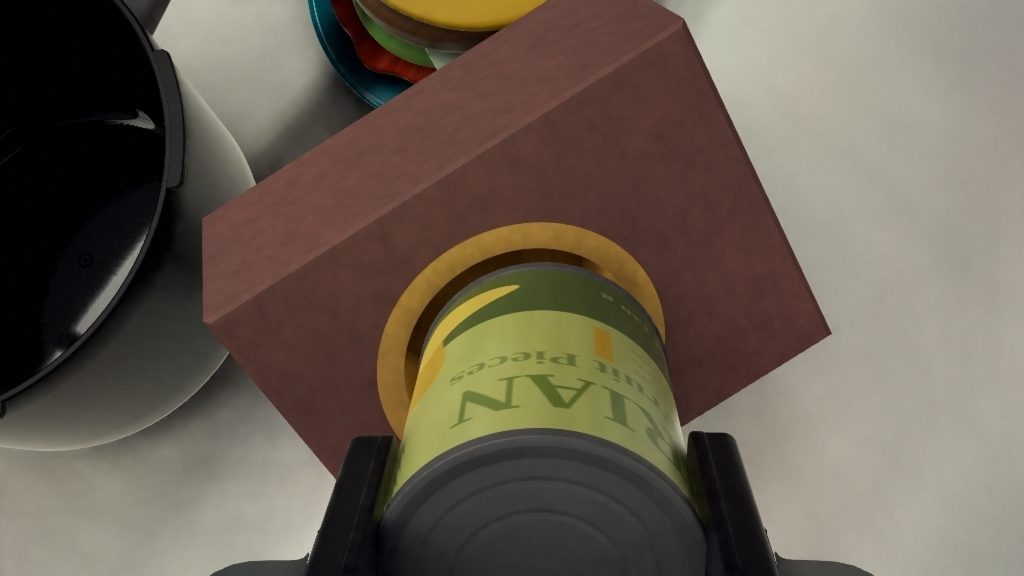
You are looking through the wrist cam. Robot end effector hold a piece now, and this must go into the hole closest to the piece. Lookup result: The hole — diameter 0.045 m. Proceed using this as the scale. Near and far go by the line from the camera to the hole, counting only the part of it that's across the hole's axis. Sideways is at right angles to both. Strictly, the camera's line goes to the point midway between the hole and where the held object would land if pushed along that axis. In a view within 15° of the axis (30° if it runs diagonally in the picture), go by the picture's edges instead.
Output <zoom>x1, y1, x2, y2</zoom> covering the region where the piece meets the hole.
<zoom>250, 26, 800, 576</zoom>
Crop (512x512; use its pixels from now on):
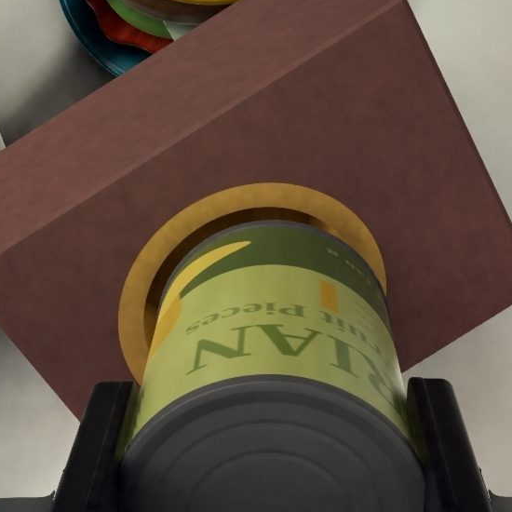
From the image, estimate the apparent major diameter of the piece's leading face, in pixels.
233 px
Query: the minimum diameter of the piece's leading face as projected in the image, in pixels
210 px
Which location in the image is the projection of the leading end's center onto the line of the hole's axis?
(271, 339)
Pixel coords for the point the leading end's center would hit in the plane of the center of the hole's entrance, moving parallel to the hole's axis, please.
(258, 300)
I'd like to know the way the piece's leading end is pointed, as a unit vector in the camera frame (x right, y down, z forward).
[0.03, -0.36, 0.93]
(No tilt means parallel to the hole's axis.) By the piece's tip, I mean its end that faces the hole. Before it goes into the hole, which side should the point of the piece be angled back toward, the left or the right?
It should be angled back toward the left.
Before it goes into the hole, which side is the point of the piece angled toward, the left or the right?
It's angled toward the right.
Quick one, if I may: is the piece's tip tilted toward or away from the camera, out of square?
Away
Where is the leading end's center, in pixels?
(273, 328)
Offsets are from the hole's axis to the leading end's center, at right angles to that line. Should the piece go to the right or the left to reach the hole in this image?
The left
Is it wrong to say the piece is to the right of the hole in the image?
No
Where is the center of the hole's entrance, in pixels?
(256, 311)
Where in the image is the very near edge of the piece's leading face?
(225, 228)
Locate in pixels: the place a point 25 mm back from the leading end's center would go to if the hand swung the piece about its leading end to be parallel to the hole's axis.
(313, 402)
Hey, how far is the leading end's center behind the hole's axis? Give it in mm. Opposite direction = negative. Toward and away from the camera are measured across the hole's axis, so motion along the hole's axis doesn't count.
-2
